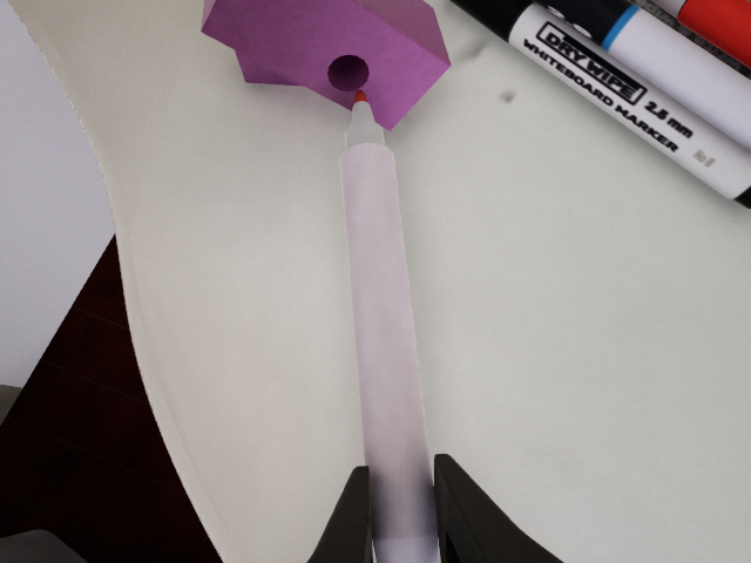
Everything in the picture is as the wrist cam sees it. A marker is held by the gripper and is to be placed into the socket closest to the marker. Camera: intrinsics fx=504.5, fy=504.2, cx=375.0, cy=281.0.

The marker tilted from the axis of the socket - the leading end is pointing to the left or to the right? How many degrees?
Right, 2°

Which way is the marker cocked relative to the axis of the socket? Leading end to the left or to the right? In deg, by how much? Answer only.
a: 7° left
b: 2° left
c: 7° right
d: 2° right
d

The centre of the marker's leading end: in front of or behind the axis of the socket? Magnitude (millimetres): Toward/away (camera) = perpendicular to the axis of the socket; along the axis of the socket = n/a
Behind, 4.1 mm

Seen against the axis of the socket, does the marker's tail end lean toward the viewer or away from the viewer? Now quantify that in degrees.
Away, 11°

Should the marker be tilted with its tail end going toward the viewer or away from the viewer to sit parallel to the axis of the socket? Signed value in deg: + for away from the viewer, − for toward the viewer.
-11
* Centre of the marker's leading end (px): (359, 90)
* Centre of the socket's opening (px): (348, 73)
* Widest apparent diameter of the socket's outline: 42 px
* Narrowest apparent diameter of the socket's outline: 36 px
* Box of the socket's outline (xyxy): [327, 55, 368, 91]
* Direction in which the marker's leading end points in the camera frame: [-0.09, -0.93, 0.34]
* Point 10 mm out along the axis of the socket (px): (351, 96)
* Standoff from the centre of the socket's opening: 2.6 mm
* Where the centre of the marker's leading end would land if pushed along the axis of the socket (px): (358, 84)
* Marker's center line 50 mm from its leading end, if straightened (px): (380, 224)
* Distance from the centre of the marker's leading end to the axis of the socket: 4.8 mm
